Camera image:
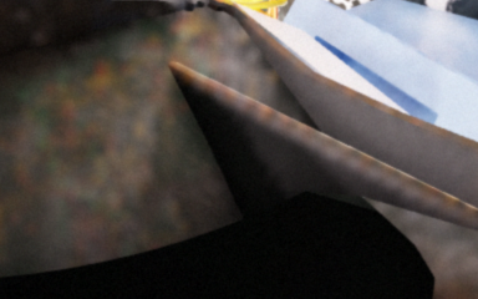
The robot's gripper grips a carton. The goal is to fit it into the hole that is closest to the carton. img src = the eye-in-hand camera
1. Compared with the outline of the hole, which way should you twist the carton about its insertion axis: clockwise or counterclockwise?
Twist it counterclockwise.
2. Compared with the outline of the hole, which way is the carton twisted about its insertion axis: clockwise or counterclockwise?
It's twisted clockwise.
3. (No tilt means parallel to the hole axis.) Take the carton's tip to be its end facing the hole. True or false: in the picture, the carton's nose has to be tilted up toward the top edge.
False
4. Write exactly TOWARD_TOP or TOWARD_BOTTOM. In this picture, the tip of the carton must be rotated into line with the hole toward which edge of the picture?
TOWARD_BOTTOM
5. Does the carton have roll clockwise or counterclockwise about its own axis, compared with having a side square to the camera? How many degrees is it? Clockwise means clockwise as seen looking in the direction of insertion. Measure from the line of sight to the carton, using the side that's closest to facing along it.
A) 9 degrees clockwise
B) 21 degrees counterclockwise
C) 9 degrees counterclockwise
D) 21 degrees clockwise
D
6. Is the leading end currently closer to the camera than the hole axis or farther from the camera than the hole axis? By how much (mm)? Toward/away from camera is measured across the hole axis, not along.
Farther, 0.2 mm
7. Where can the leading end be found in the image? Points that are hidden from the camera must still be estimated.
(308, 148)
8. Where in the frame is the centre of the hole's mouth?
(320, 151)
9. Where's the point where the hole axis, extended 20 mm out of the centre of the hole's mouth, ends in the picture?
(256, 126)
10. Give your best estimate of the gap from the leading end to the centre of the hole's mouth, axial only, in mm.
3.6 mm
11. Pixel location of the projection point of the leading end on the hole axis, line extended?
(309, 147)
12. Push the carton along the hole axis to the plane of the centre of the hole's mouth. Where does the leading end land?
(319, 152)
